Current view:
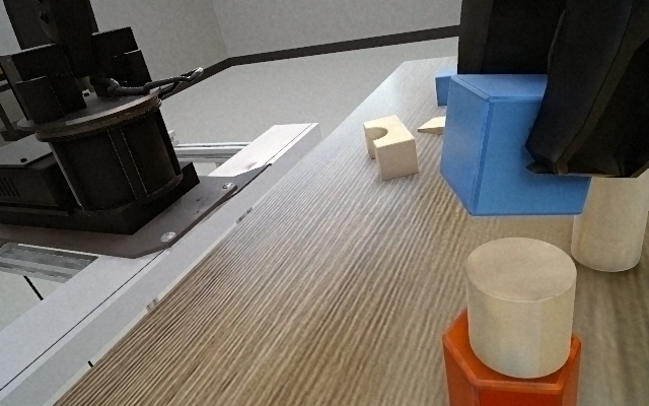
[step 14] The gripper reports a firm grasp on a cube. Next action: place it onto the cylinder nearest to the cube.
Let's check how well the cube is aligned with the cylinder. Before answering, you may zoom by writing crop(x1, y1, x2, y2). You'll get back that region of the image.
crop(289, 46, 649, 406)
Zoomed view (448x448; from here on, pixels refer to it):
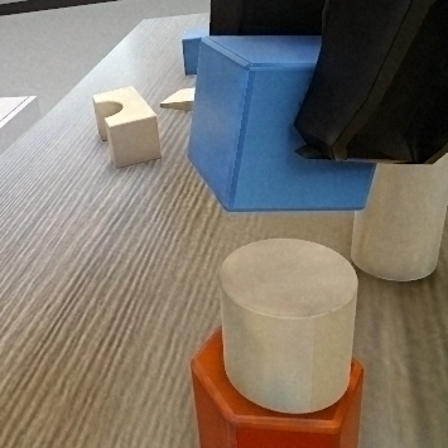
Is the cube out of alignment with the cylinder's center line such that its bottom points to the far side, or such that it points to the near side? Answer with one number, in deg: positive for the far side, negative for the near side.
-7
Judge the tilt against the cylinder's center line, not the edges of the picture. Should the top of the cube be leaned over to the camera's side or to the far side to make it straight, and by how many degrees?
To the camera's side, 7 degrees.
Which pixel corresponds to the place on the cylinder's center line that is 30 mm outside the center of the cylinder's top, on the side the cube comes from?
(284, 154)
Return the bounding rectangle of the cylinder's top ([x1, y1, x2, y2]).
[218, 237, 358, 316]
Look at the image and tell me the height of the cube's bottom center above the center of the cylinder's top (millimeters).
21.2 mm
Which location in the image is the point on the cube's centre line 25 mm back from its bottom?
(287, 67)
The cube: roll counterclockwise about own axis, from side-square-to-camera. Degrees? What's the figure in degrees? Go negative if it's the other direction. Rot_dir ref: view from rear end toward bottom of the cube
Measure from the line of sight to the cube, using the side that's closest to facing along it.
25
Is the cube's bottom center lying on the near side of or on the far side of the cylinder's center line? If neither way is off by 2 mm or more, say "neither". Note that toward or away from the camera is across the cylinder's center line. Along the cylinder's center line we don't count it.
far side
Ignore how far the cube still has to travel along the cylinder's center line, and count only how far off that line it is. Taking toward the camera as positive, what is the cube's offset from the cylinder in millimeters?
-4.5 mm
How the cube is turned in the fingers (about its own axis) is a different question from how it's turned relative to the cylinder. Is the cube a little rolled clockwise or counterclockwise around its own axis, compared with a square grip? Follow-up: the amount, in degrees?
clockwise, 9°
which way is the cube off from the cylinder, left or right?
left
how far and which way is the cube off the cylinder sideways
3.5 mm left
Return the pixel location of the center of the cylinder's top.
(285, 273)
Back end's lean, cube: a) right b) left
a
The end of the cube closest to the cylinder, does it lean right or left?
It leans left.
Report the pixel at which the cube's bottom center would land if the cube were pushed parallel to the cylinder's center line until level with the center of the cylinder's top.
(268, 260)
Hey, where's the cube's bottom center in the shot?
(266, 182)
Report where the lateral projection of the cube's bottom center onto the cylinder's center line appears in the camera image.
(284, 192)
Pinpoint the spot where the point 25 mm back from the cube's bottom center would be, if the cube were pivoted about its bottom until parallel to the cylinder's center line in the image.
(263, 71)
